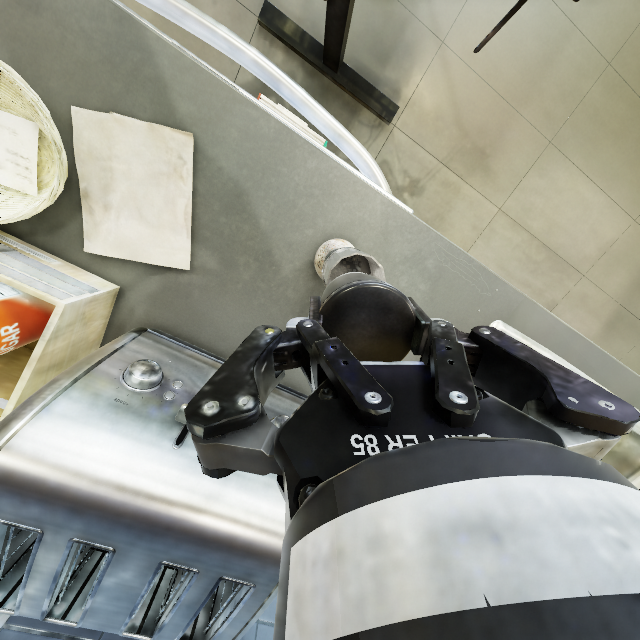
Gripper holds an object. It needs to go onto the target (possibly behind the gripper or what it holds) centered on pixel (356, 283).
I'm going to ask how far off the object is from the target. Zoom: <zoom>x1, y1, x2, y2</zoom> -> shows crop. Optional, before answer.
<zoom>270, 250, 400, 380</zoom>
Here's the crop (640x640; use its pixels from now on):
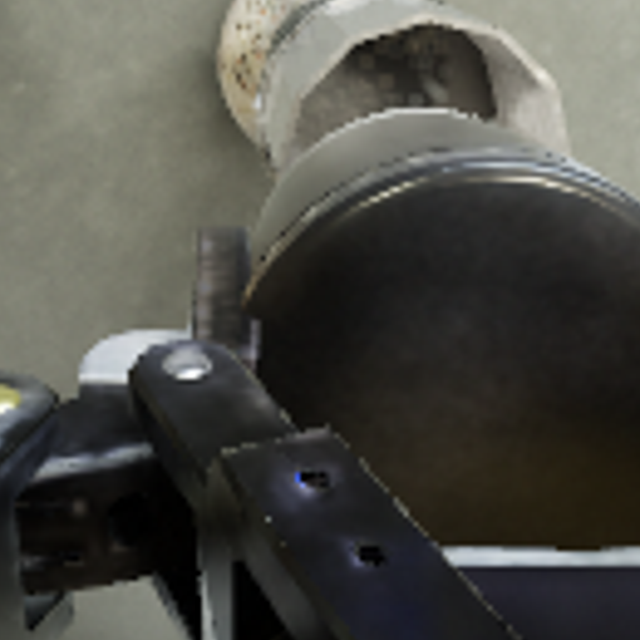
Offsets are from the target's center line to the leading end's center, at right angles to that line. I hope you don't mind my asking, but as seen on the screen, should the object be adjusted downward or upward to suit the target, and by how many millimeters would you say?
Upward, 12 mm
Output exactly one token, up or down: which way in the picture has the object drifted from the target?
down
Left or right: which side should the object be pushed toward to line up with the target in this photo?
right
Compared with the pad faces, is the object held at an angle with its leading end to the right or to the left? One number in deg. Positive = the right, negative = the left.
+1
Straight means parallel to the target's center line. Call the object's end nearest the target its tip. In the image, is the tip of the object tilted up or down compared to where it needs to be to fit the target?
up
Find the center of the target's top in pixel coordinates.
[425, 164]
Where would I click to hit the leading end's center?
[411, 269]
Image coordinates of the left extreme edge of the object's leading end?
[248, 269]
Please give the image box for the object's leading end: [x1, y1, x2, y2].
[249, 107, 574, 416]
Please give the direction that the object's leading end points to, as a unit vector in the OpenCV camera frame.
[-0.01, -0.38, 0.93]
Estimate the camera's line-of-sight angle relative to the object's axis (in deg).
20 degrees
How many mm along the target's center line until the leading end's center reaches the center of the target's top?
Can't tell exactly at this size: probably 9 to 31 mm. A closer look would help.
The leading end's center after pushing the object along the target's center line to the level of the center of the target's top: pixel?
[390, 234]
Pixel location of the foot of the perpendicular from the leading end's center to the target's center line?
[451, 193]
